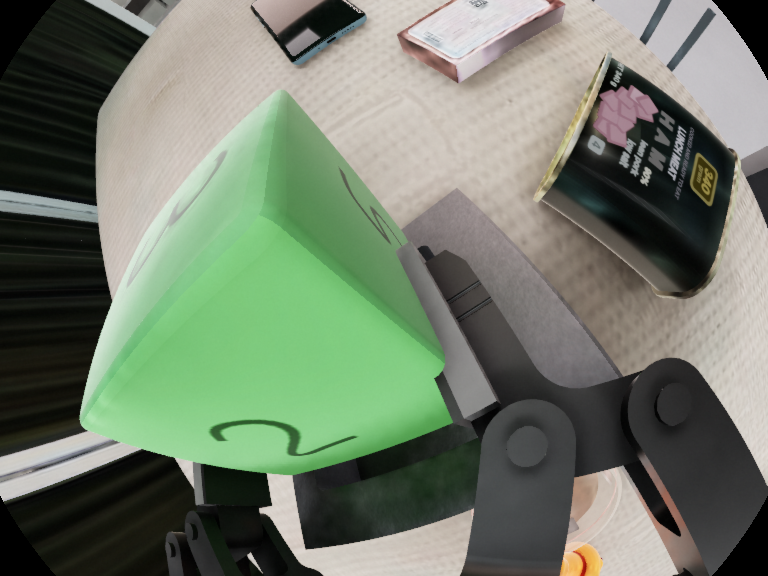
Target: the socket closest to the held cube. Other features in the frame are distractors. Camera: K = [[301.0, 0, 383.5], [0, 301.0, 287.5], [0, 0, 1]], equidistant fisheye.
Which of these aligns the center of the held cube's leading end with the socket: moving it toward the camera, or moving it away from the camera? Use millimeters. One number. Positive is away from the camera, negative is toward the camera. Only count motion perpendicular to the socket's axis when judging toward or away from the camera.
-4.4
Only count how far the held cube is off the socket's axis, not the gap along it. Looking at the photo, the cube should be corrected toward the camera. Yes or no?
Yes
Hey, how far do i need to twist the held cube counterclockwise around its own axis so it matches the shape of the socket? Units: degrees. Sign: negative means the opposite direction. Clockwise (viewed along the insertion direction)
1
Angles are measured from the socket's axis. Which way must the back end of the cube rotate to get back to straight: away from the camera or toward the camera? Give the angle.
Away from the camera, 5°
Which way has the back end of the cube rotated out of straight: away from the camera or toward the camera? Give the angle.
Toward the camera, 5°
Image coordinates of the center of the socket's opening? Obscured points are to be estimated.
(374, 364)
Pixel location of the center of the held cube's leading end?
(348, 350)
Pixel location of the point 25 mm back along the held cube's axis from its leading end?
(295, 320)
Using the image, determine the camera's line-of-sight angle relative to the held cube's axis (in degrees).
43
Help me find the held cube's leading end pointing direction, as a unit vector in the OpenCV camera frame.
[0.51, 0.48, 0.71]
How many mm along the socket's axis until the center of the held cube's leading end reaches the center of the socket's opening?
10.0 mm
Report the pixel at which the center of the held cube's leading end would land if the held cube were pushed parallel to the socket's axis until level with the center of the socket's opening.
(366, 360)
